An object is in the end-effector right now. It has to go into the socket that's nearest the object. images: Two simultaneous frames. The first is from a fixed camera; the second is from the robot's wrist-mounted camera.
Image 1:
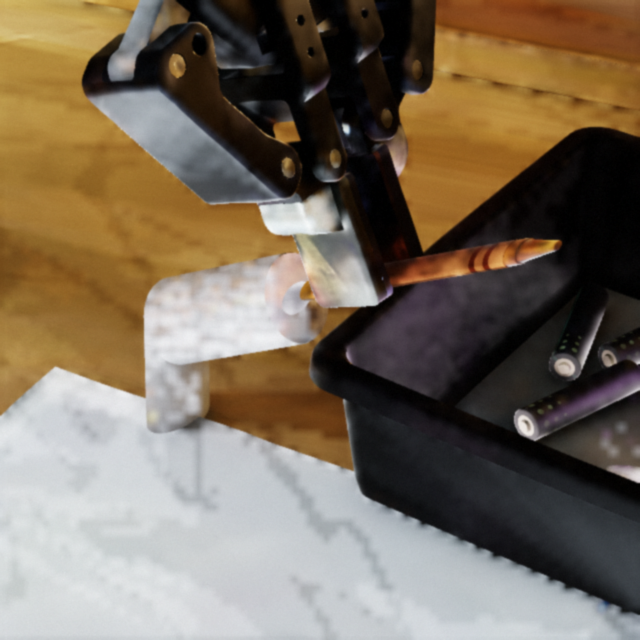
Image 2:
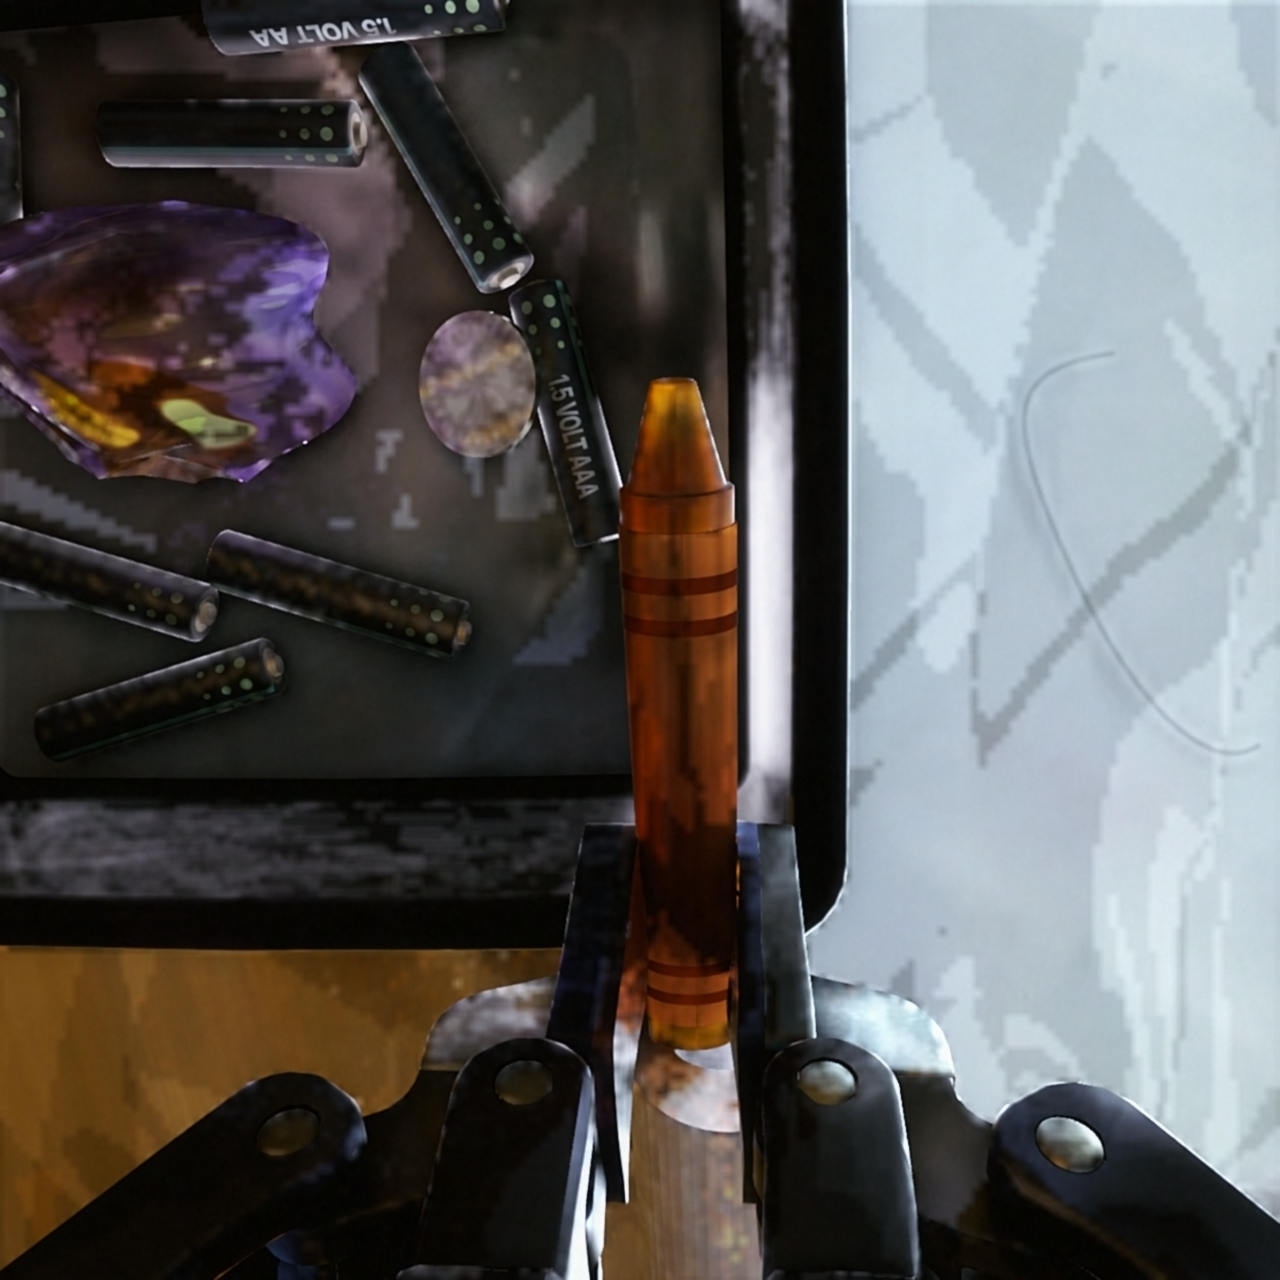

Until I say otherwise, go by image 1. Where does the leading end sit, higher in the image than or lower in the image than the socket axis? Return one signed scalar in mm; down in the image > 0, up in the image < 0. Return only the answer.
-1.8
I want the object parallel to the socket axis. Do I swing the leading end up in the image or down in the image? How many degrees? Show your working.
Leading end at (310, 289)
50 mm back along its center line: (444, 265)
If it were straight, that would be at (443, 263)
The difference has a component of 2.3 px down in the image
At about 3.71 px/mm, that's 2.3 / 3.71 = 0.6 mm
Its back end leans asin(0.6 / 50) = 1° that way, so its leading end points up in the image
Final answer: down, 1 deg
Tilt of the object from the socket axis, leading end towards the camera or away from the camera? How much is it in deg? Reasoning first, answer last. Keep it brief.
If it were straight, the object would be seen about 47° from end-on
It's seen about 47° from end-on
Its back end leans 47 - 47 = 0°
Final answer: 0 deg
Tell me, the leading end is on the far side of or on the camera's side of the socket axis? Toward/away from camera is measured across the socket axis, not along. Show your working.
Image 1: leading end at (310, 289), socket at (296, 298)
Image 2: leading end at (692, 1036), socket at (726, 1045)
Let g be the gap along the axis, d the offset away from image 1's camera, and s the offset downward in image 1
s ≈ -1.8 mm
In image 1 it looks 4.2 mm out along the axis: 0.73 g + 0.69 d = 4.2
In image 2 it looks -4.3 mm across the axis (right is positive): -0.93 d + 0.36 s = -4.3
Solving: g = 2.0 mm, d = 3.9 mm
Final answer: far side
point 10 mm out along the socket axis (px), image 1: (322, 293)
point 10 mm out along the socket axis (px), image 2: (725, 992)
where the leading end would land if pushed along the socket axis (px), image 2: (692, 1046)
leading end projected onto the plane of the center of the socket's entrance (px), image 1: (305, 289)
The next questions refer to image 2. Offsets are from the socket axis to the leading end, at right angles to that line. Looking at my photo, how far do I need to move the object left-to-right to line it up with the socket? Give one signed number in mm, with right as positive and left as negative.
+4.3 mm
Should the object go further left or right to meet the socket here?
right
